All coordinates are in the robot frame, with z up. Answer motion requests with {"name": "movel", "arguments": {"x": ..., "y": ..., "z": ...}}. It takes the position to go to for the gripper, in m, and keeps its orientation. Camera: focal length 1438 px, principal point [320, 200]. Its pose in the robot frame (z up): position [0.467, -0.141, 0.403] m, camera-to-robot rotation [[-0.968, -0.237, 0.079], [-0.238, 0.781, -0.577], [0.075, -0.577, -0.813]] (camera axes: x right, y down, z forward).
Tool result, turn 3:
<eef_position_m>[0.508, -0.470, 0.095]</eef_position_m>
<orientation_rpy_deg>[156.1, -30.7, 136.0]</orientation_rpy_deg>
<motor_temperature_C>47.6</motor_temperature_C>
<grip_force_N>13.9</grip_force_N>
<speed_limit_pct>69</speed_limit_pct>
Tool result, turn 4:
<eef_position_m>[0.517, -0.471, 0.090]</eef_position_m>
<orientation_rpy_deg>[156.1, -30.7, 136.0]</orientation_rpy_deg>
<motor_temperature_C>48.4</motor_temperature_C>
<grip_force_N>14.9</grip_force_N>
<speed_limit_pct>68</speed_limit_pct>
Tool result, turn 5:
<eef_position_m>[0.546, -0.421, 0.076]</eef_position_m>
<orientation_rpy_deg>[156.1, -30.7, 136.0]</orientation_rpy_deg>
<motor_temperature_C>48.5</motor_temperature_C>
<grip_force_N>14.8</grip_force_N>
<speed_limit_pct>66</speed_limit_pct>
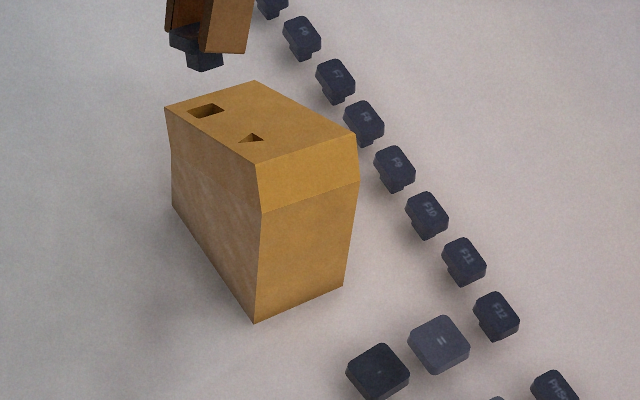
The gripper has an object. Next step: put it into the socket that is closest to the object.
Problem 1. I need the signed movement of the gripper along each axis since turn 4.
[0.029, 0.050, -0.014]
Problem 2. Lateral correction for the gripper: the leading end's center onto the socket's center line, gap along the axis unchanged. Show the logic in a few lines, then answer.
Now at [0.546, -0.421, 0.076]
Move by [0.004, -0.005, -0.004]
x: 0.546 + 0.004 = 0.550
y: -0.421 - 0.005 = -0.426
z: 0.076 - 0.004 = 0.072
Answer: {"name": "movel", "arguments": {"x": 0.550, "y": -0.426, "z": 0.072}}
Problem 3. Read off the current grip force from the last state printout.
14.8 N
